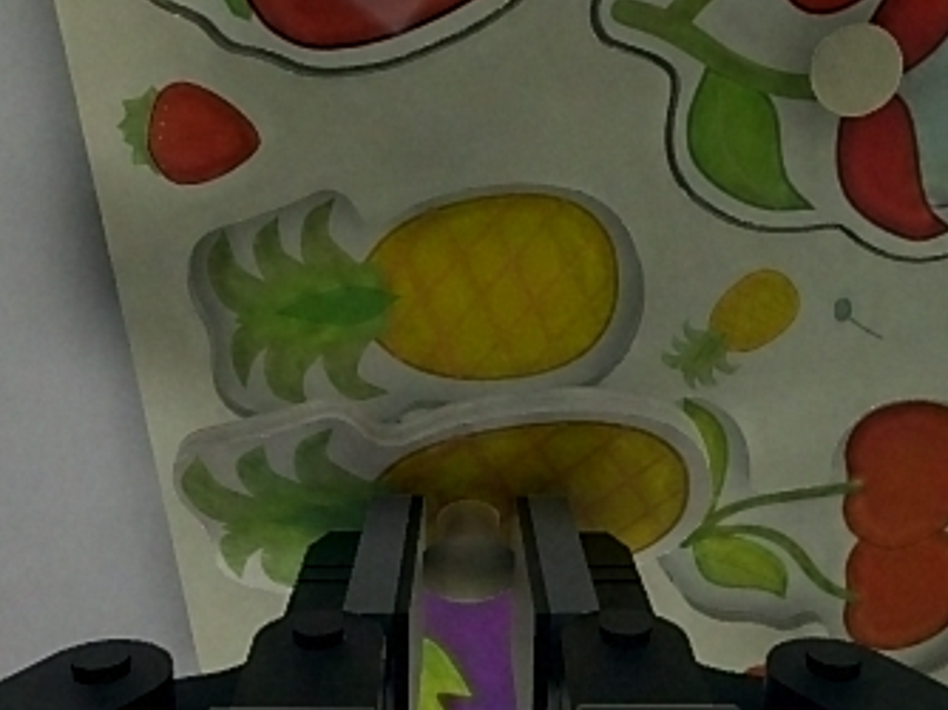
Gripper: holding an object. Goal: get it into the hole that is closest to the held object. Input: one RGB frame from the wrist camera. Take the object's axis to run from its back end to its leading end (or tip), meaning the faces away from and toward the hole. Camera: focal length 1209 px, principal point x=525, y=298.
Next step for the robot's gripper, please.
Swing the object's back end 23° nearer to the camera, pivoting on its leading end. Move the object 4.1 mm to the left and 9.8 mm nearer to the camera. Then push it straight in.
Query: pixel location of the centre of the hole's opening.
x=422, y=311
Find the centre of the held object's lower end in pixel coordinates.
x=450, y=483
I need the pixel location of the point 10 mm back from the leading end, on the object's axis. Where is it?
x=449, y=547
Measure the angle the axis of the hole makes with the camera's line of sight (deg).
22°
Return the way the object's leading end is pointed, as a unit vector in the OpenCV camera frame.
[-0.03, -0.70, 0.71]
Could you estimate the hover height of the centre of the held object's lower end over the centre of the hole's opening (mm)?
35.9 mm
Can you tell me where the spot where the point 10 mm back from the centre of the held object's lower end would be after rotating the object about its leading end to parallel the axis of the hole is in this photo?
x=451, y=524
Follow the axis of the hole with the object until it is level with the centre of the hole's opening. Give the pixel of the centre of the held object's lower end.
x=448, y=369
